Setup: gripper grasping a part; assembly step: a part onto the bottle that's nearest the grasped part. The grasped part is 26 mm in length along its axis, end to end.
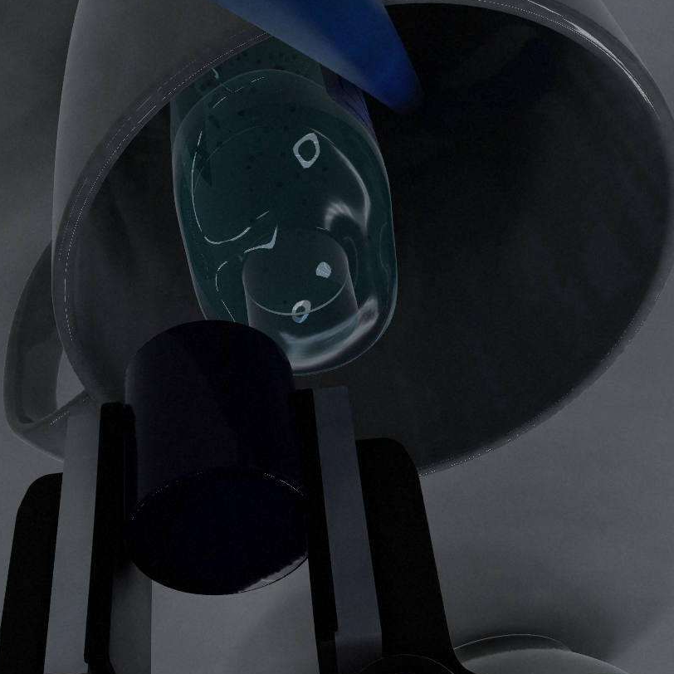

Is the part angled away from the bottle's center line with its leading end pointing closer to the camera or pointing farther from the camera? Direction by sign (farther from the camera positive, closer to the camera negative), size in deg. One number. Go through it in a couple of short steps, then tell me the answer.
If it were straight, the part would be seen about 45° from end-on
It's seen about 42° from end-on
Its tail end leans 45 - 42 = 3° closer to the camera, so its leading end points farther from the camera
Answer: +3
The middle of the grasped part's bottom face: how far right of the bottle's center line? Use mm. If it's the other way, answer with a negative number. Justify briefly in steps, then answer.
Leading end at (208, 384), bottle at (294, 272)
Gap along the axis ≈ 17.6 mm
Pushed straight on, it lands at (200, 297)
Its miss has a component of 97.2 px left
Scale that way ≈ 7.0 px/mm
Offset = 97.2 / 7.0 = 13.9 mm
Answer: -13.9
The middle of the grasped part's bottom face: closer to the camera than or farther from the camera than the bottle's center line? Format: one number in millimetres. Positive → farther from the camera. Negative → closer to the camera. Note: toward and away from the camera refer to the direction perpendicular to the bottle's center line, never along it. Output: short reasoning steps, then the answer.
Leading end at (208, 384), bottle at (294, 272)
Gap along the axis ≈ 17.6 mm
Pushed straight on, it lands at (200, 297)
Its miss has a component of 11.6 px farther from the camera
Scale that way ≈ 5.43 px/mm
Offset = 11.6 / 5.43 = 2.1 mm
Answer: +2.1
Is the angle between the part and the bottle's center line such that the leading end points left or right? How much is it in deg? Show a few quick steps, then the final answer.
Leading end at (208, 384)
20 mm back along its center line: (220, 497)
If it were straight, that would be at (220, 503)
The difference has a component of 1.4 px right
At about 8.36 px/mm, that's 1.4 / 8.36 = 0.2 mm
Its tail end leans asin(0.2 / 20) = 1° that way, so its leading end points left
Answer: Left, 1 deg
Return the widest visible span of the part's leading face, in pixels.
169 px
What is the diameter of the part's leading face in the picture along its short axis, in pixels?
125 px
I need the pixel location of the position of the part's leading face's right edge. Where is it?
(292, 372)
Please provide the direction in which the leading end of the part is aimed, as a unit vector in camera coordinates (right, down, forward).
[-0.13, -0.72, 0.68]
